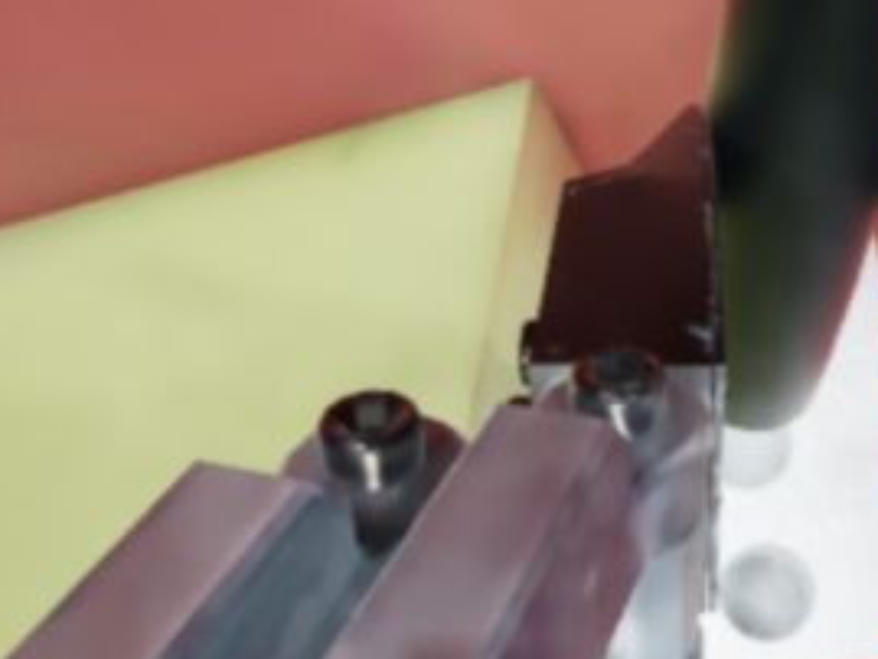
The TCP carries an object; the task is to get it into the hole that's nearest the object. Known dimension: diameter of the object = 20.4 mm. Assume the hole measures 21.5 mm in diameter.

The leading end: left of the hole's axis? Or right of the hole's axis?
Left
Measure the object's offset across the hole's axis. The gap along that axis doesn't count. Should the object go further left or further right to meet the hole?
right
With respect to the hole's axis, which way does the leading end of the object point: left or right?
Left
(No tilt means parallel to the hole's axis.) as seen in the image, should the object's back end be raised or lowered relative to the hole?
it should be lowered.
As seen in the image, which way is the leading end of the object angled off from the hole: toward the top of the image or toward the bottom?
bottom
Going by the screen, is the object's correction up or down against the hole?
The correction is up on the screen.
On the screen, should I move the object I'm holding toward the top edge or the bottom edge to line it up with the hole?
top
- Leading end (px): (753, 370)
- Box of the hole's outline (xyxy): [698, 396, 793, 489]
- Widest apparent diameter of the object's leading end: 134 px
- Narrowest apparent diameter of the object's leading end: 124 px
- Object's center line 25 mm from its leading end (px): (766, 299)
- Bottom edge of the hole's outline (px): (746, 489)
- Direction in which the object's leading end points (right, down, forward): [0.00, 0.41, 0.91]
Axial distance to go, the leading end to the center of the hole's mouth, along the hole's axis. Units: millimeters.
Hard to tell when looking along the axis: probably 81 to 111 mm. A look from the side would help.
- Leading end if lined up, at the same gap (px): (761, 317)
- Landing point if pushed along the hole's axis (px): (741, 477)
